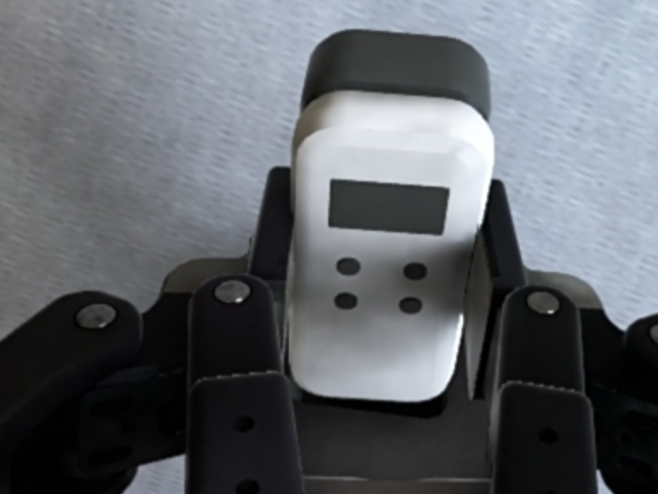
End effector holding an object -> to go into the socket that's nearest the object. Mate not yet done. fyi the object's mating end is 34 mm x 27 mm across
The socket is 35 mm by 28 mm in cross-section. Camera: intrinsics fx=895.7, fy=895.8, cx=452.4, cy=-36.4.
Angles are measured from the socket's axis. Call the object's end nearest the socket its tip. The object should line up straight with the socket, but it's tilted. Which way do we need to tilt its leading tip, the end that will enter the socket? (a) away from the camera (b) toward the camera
b
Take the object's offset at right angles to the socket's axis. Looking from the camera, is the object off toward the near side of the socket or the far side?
Near side
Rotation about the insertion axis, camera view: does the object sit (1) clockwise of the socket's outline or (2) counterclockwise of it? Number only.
2
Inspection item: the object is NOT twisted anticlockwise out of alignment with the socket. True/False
False
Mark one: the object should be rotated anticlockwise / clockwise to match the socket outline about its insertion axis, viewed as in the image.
clockwise
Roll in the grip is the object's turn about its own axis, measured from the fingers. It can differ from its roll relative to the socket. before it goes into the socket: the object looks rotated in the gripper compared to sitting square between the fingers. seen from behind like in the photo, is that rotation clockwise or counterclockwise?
clockwise
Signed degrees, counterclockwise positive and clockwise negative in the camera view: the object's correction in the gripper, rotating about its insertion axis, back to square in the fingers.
3°
